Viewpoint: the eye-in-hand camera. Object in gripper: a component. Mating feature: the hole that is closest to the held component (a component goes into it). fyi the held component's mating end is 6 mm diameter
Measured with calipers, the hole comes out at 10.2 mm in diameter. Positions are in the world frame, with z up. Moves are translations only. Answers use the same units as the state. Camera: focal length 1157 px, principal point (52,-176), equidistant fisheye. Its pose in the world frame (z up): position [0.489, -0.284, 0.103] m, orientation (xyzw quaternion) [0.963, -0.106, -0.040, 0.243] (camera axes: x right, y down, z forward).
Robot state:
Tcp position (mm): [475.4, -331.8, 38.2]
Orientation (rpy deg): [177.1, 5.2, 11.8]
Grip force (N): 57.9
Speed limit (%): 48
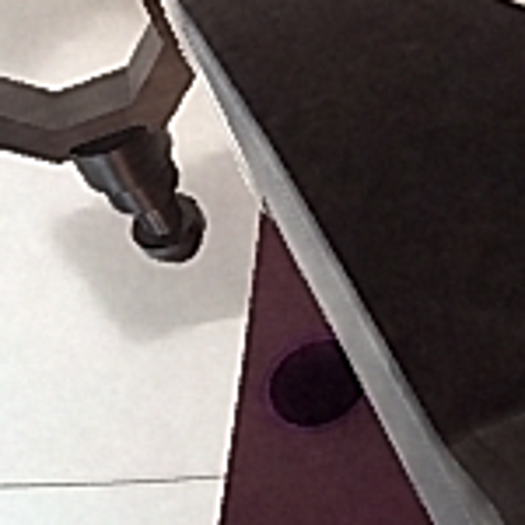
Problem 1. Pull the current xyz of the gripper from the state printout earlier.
[475.4, -331.8, 38.2]
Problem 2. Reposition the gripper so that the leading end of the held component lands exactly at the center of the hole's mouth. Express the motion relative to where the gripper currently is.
[9.8, -26.0, -1.6]
